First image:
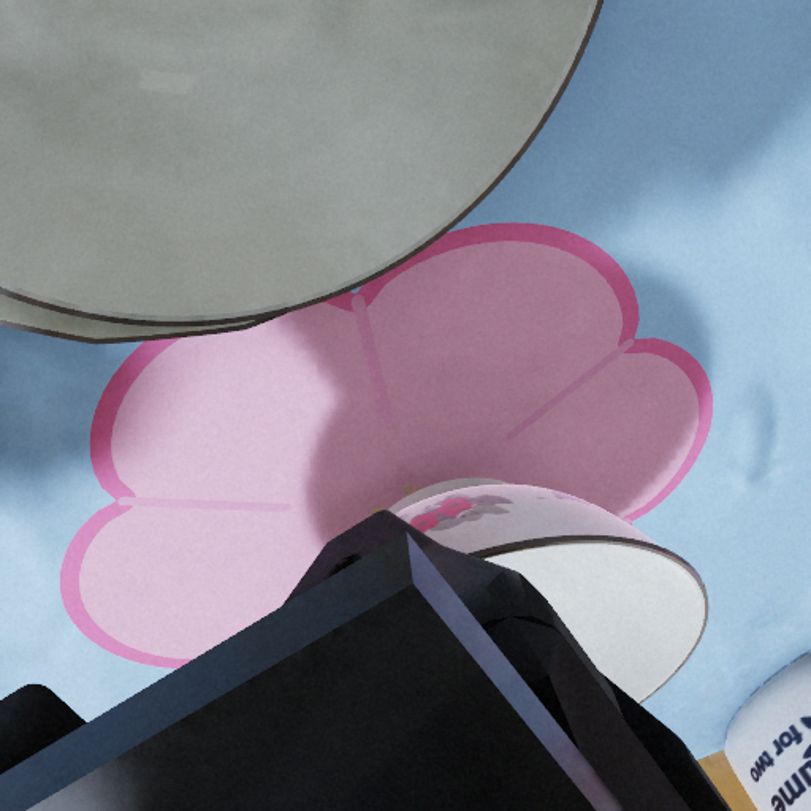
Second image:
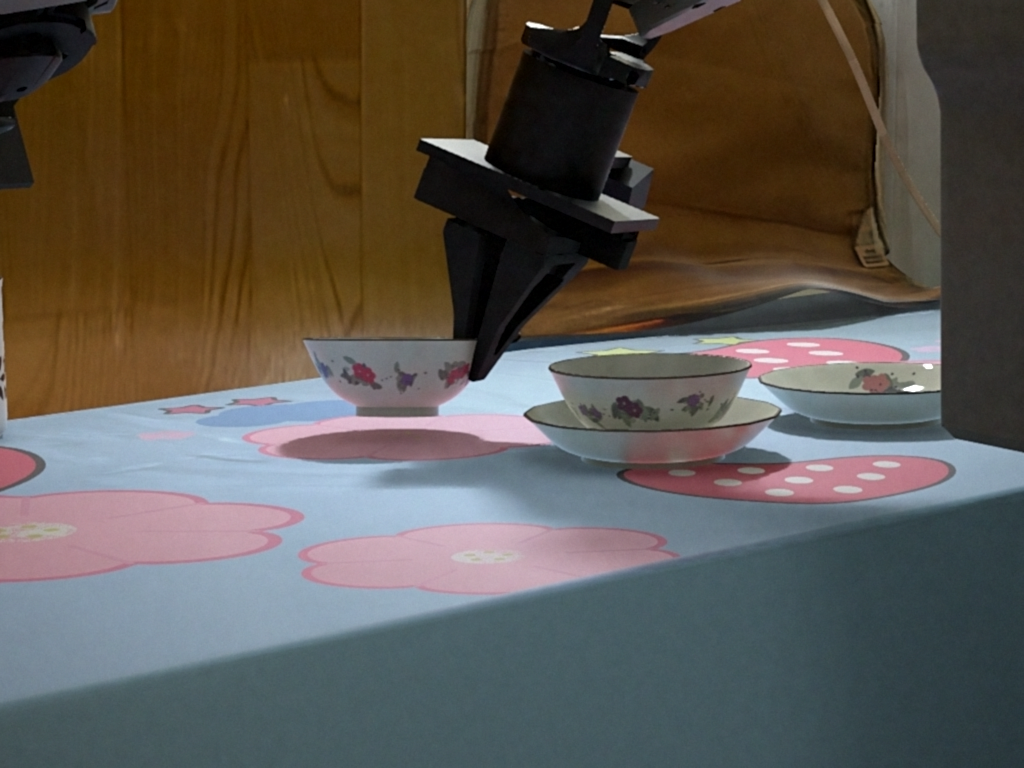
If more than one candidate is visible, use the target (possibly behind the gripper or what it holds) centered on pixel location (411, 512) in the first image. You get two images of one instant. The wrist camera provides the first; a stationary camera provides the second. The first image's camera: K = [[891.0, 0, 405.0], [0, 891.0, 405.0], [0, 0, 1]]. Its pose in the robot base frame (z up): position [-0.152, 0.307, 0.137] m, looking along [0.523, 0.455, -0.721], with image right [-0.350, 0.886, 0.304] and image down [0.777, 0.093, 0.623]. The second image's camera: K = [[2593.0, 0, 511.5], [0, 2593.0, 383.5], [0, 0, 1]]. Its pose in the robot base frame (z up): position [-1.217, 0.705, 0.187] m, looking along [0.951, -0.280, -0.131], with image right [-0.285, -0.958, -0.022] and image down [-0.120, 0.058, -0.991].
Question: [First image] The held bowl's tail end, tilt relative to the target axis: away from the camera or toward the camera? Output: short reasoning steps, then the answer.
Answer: If it were straight, the held bowl would be seen about 53° from end-on
It's seen about 55° from end-on
Its tail end leans 55 - 53 = 2° away from the camera, so its leading end points toward the camera
Answer: Away

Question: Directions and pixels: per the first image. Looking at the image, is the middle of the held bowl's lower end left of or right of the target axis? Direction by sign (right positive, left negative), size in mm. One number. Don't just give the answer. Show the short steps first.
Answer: Leading end at (449, 535), target at (411, 512)
Gap along the axis ≈ 10.3 mm
Pushed straight on, it lands at (435, 504)
Its miss has a component of 25.3 px right
Scale that way ≈ 4.18 px/mm
Offset = 25.3 / 4.18 = 6.1 mm
Answer: 6.1

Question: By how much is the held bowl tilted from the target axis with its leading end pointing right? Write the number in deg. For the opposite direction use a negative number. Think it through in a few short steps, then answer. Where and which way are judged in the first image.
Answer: Leading end at (449, 535)
10 mm back along its center line: (461, 570)
If it were straight, that would be at (465, 568)
The difference has a component of 4.5 px left
At about 4.48 px/mm, that's 4.5 / 4.48 = 1.0 mm
Its tail end leans asin(1.0 / 10) = 6° that way, so its leading end points right
Answer: 6

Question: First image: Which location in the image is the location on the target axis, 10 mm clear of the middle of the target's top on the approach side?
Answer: (424, 543)

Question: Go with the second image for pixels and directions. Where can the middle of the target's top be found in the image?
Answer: (406, 435)

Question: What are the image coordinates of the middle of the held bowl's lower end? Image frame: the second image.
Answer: (397, 415)

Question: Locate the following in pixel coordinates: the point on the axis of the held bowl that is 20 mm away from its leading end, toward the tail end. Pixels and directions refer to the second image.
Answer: (397, 374)

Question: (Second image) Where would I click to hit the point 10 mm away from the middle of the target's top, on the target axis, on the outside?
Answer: (406, 414)

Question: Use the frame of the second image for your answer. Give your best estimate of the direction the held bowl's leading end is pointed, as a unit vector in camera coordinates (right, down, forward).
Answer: [0.00, 1.00, 0.03]

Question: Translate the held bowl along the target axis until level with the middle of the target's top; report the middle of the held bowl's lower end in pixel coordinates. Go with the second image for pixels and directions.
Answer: (397, 437)

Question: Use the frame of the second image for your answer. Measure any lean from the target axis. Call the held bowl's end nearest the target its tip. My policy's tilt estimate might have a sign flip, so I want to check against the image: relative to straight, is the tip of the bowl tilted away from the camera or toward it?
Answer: The tip is tilted toward the camera.
